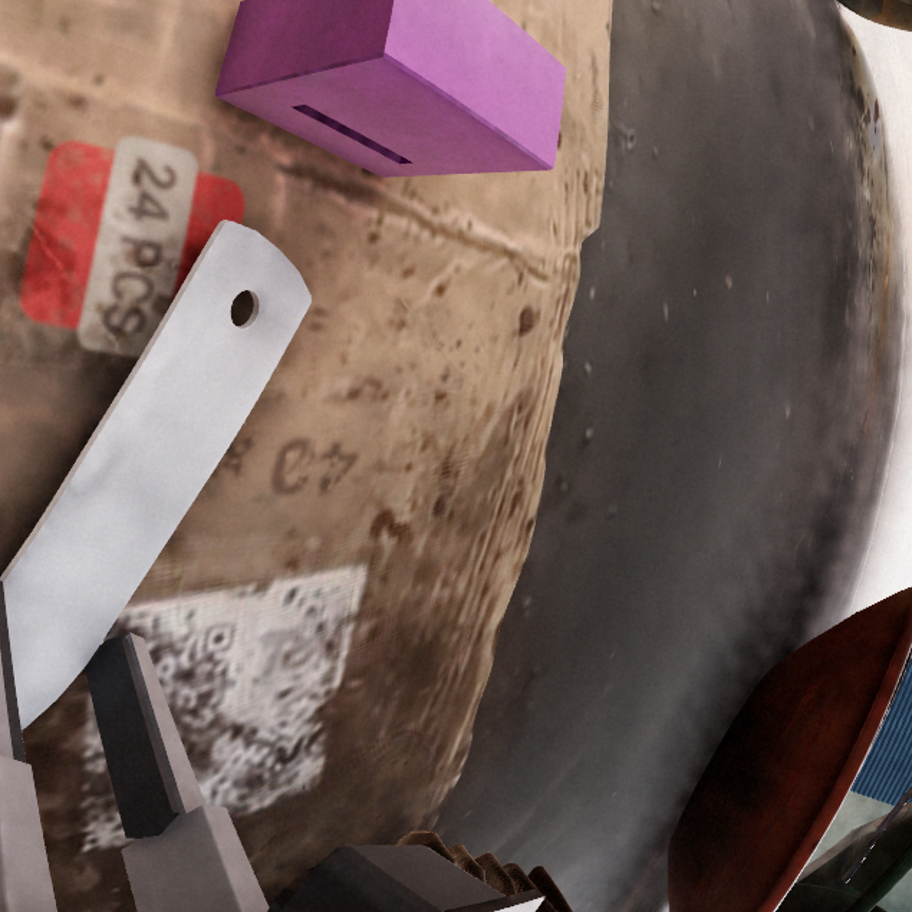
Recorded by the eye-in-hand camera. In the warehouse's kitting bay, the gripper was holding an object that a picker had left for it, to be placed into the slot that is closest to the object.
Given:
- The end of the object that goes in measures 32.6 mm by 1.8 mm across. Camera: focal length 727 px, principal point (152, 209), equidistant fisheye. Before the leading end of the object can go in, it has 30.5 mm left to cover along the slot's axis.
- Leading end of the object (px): (278, 250)
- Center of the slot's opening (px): (355, 136)
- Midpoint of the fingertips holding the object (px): (45, 623)
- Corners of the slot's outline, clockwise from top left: (290, 107), (305, 104), (413, 163), (399, 164)
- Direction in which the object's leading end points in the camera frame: [0.52, -0.81, 0.26]
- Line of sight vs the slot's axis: 72.2°
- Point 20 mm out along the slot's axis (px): (336, 219)
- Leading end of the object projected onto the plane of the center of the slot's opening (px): (311, 119)
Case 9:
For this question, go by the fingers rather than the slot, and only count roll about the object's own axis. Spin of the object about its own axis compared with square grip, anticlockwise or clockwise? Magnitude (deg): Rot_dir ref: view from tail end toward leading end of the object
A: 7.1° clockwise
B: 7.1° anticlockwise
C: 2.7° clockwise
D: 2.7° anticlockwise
A
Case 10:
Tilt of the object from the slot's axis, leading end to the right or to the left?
Right
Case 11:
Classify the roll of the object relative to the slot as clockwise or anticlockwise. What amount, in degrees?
Clockwise, 8.1°
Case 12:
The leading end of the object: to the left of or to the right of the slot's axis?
Left
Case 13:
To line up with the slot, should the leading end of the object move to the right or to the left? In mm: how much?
Right, 11 mm
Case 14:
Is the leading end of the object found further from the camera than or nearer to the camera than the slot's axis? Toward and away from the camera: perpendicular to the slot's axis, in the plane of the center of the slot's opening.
Nearer
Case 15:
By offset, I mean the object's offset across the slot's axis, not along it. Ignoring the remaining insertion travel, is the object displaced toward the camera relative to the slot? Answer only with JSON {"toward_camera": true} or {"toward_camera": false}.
{"toward_camera": true}
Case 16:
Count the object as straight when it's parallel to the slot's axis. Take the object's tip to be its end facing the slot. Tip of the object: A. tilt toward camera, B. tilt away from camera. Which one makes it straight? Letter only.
A
